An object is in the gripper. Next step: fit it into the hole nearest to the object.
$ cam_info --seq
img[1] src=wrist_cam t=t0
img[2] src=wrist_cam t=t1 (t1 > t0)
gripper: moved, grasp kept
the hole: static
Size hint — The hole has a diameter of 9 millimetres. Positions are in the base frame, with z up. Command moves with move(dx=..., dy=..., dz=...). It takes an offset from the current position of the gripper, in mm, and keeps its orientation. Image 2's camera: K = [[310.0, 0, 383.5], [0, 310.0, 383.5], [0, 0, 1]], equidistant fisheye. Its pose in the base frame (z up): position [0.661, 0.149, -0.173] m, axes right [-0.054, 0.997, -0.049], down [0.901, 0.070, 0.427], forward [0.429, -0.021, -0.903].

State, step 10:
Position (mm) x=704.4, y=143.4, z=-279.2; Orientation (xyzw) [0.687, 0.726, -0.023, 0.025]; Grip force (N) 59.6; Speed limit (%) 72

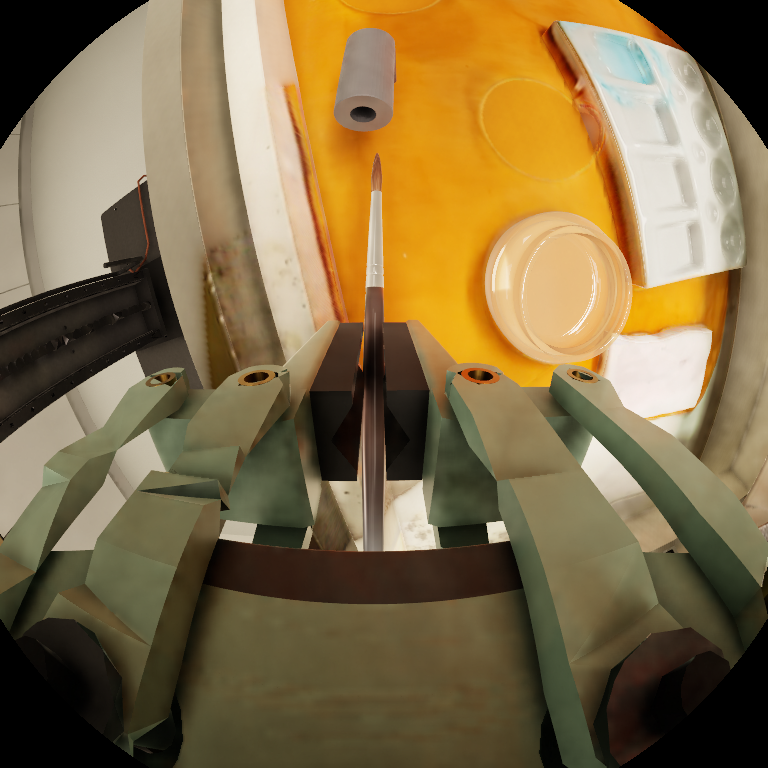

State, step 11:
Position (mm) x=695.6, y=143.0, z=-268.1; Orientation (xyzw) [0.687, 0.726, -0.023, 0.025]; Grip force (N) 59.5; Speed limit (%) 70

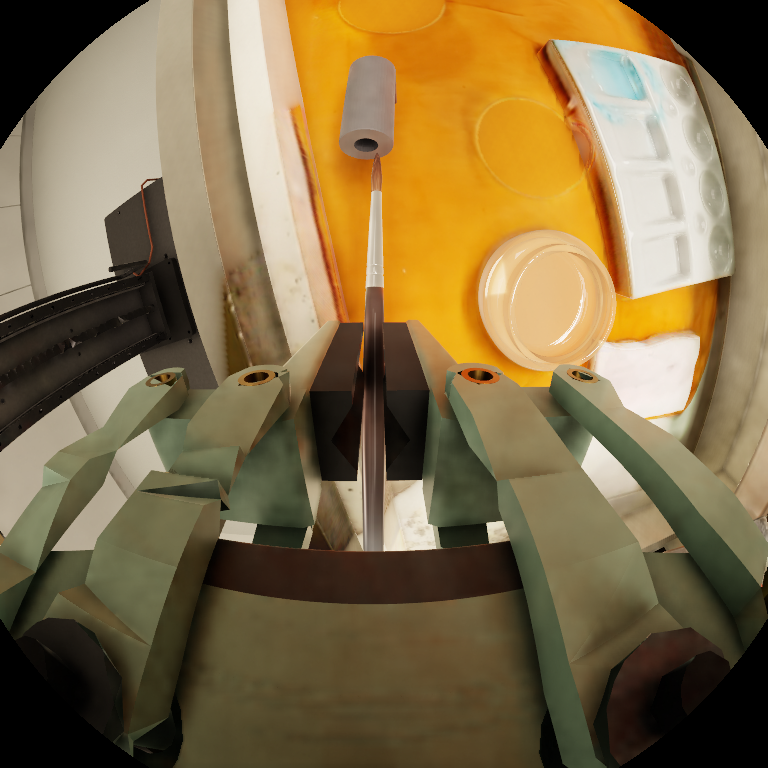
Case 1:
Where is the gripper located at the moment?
x=695.6, y=143.0, z=-268.1
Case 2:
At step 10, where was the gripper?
x=704.4, y=143.4, z=-279.2
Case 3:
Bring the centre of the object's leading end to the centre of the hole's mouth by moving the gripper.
move(dx=-2.6, dy=-4.2, dz=2.2)
